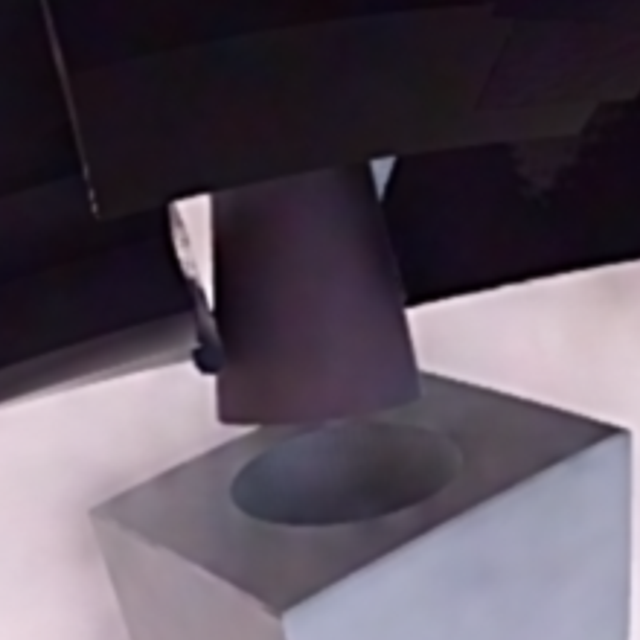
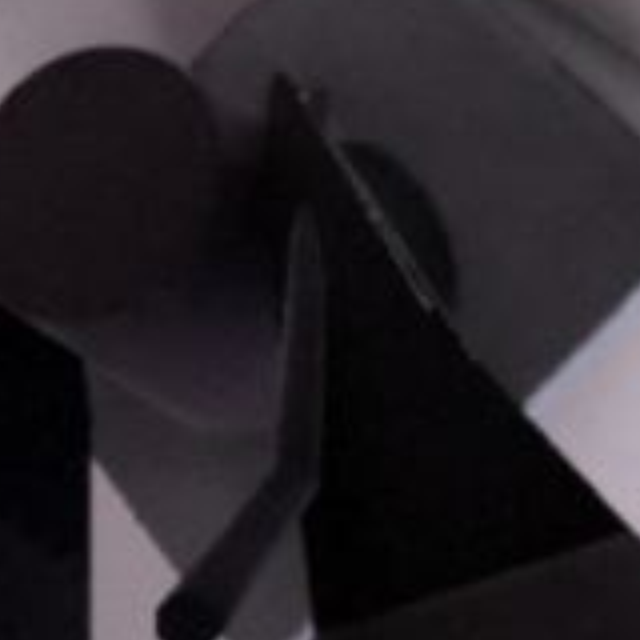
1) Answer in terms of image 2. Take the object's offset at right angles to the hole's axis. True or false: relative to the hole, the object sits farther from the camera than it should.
True

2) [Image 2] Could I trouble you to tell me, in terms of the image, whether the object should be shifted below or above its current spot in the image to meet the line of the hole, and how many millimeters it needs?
Below, 2 mm

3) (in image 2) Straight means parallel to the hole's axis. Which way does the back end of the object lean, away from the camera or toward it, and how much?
Toward the camera, 2 degrees.

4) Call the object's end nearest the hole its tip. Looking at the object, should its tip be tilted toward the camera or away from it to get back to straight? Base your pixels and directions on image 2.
toward

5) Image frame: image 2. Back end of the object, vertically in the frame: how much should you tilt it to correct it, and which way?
12°, down

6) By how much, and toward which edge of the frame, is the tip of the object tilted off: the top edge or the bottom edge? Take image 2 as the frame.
12° toward the bottom edge

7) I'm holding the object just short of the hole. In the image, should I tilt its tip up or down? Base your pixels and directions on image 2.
Up
